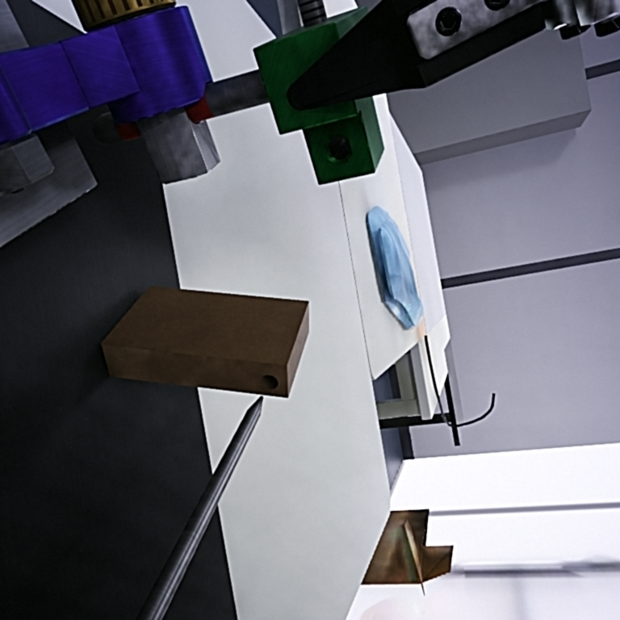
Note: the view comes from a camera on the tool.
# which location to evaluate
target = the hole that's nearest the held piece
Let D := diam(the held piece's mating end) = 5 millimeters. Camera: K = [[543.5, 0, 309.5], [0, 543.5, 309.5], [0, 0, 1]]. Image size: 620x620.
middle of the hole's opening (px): (269, 382)
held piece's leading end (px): (262, 396)
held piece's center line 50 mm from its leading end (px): (215, 488)
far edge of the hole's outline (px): (266, 388)
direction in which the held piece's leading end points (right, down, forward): [0.18, -0.38, 0.91]
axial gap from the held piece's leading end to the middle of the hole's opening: 4.9 mm
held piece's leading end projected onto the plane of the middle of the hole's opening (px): (265, 388)
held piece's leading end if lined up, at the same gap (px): (266, 390)

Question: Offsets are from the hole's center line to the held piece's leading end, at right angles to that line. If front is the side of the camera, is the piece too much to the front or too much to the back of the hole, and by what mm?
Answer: Too much to the back, 3.4 mm.

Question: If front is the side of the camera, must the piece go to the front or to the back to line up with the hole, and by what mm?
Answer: To the front, 3.4 mm.

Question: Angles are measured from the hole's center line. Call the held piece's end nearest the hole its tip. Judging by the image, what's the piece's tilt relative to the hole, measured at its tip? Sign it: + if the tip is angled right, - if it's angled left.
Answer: 3.7°

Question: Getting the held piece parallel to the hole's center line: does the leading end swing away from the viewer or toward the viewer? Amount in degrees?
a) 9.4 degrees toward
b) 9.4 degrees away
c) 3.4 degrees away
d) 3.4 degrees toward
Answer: a
